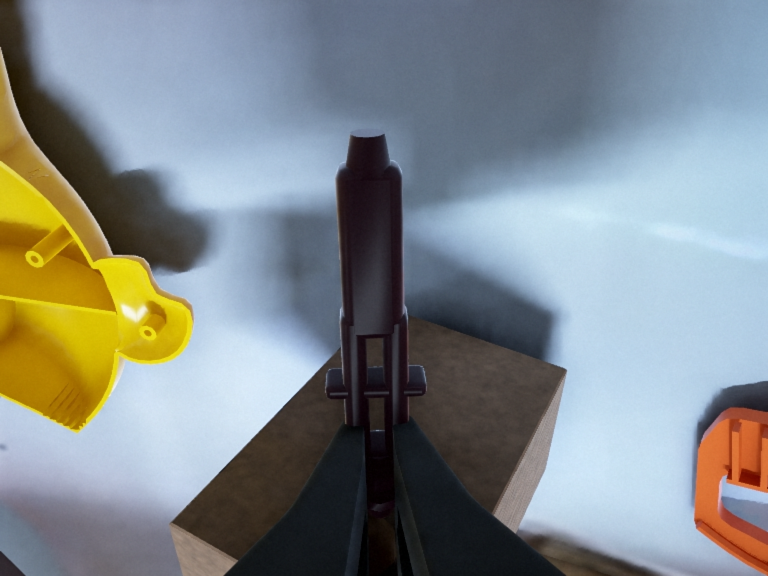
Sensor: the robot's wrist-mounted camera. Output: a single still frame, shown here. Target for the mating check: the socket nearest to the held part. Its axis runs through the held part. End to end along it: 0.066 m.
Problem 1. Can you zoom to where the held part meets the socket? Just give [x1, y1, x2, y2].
[170, 186, 560, 576]
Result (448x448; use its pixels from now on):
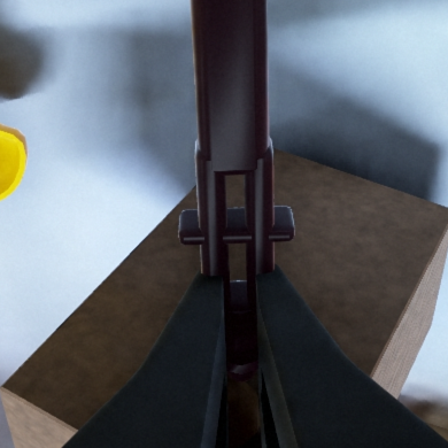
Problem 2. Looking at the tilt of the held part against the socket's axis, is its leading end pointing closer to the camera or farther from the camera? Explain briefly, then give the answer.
If it were straight, the held part would be seen about 37° from end-on
It's seen about 47° from end-on
Its back end leans 47 - 37 = 10° farther from the camera, so its leading end points closer to the camera
Answer: Closer
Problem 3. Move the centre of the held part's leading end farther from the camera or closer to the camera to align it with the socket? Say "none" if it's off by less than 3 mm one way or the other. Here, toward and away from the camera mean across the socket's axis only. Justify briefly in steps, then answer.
Leading end at [241, 376], socket at [220, 411]
Gap along the axis ≈ 2.5 mm
Pushed straight in, it lands at [241, 386]
Its miss has a component of 24.2 px farther from the camera
Scale that way ≈ 5.76 px/mm
Offset = 24.2 / 5.76 = 4.2 mm
Answer: Closer
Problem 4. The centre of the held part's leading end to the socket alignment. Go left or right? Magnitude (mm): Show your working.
Leading end at [241, 376], socket at [220, 411]
Gap along the axis ≈ 2.5 mm
Pushed straight in, it lands at [241, 386]
Its miss has a component of 21.4 px right
Scale that way ≈ 6.62 px/mm
Offset = 21.4 / 6.62 = 3.2 mm
Answer: 3.2 mm left
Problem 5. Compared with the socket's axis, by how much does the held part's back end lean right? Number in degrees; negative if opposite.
-2
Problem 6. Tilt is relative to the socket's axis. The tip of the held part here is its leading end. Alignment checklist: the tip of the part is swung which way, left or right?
right
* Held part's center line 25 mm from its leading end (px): [236, 237]
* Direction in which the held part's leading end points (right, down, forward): [0.02, 0.91, 0.42]
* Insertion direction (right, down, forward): [-0.01, 0.82, 0.57]
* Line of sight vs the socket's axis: 34°
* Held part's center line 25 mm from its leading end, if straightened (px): [242, 258]
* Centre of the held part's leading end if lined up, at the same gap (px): [220, 400]
